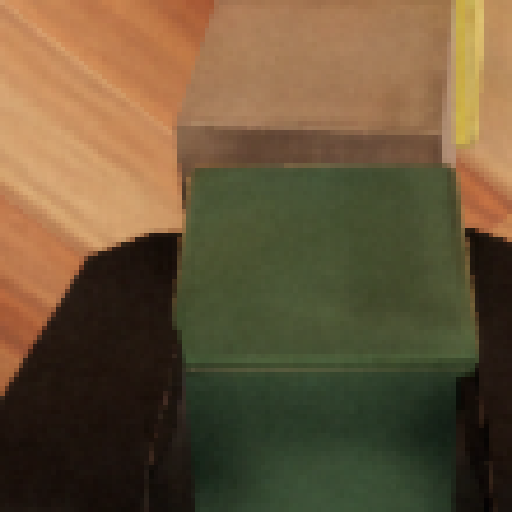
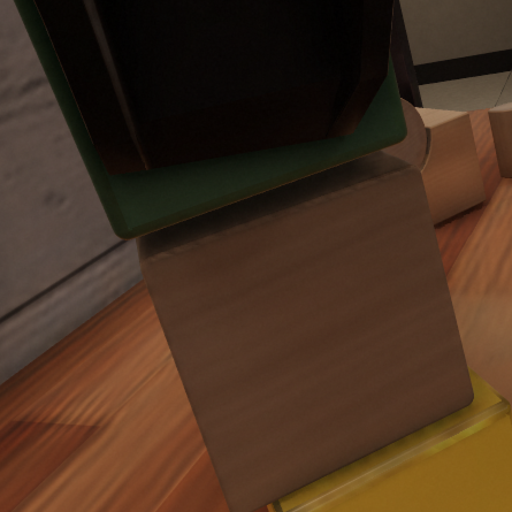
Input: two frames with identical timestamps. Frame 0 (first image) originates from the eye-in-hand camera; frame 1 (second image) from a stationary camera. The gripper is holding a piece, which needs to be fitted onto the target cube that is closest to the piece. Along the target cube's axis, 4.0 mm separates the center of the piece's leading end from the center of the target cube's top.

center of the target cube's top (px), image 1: [311, 234]
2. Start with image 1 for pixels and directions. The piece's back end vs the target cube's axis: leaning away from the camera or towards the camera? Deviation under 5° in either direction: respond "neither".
neither
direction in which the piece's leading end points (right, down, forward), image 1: [0.00, -0.47, 0.88]
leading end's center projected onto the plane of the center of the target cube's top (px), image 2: [256, 182]
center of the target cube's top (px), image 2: [256, 178]
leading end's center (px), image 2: [246, 149]
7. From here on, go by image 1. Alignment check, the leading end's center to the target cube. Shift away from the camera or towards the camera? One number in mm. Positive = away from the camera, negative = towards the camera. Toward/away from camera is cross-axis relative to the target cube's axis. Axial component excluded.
-0.1
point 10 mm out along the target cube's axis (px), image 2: [231, 95]
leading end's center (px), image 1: [324, 262]
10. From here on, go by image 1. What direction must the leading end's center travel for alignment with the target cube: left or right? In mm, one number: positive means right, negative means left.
-2.0
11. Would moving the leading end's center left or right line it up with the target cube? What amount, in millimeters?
left, 2.0 mm
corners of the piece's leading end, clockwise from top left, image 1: [188, 160], [458, 158], [449, 357], [200, 358]
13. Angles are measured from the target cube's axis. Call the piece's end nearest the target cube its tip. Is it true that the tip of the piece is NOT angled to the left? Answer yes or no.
no
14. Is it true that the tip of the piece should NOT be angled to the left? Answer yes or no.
yes
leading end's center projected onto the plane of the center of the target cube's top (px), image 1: [328, 238]
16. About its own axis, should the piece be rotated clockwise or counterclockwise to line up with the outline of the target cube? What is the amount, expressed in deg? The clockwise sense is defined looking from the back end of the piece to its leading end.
counterclockwise, 2°
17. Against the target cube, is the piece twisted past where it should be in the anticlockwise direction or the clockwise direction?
clockwise
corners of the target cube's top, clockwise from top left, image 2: [125, 190], [333, 124], [421, 162], [135, 262]
